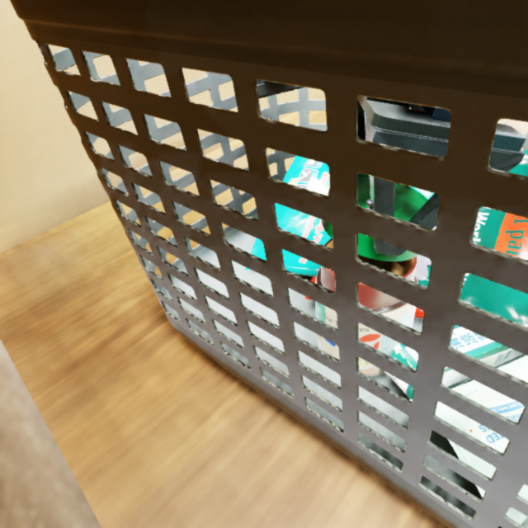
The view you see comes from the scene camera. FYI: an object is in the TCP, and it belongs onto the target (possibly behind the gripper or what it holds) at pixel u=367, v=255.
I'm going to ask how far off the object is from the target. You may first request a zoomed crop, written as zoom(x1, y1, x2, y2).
zoom(260, 120, 460, 320)
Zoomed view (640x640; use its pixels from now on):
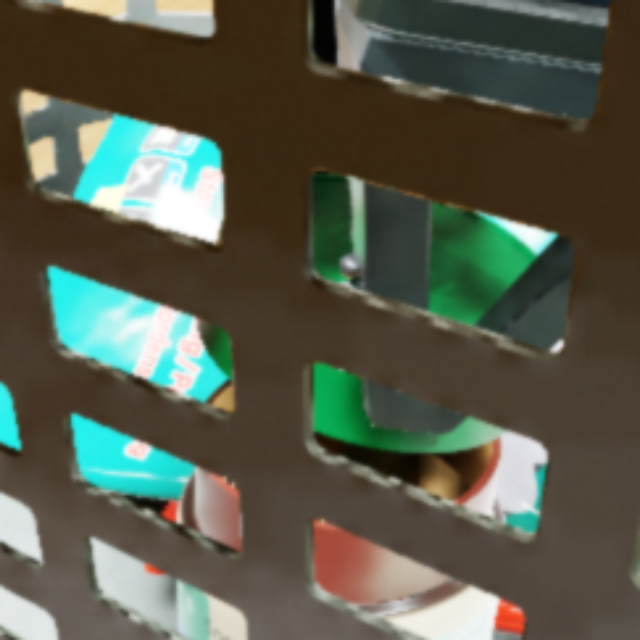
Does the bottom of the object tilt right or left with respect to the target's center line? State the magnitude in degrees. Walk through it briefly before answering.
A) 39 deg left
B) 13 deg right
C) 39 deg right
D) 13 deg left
Bottom at (360, 346)
10 mm back along its center line: (375, 304)
If it were straight, that would be at (363, 303)
The difference has a component of 12.0 px right
At about 5.27 px/mm, that's 12.0 / 5.27 = 2.3 mm
Its top leans asin(2.3 / 10) = 13° that way, so its bottom points left
So: D
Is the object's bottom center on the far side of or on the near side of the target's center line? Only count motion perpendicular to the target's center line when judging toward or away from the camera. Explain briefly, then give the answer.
Bottom at (360, 346), target at (344, 432)
Gap along the axis ≈ 11.6 mm
Pushed straight on, it lands at (356, 393)
Its miss has a component of 40.2 px to the far side
Scale that way ≈ 2.92 px/mm
Offset = 40.2 / 2.92 = 13.8 mm
So: far side
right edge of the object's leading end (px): (528, 387)
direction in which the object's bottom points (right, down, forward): [-0.14, 0.76, 0.63]
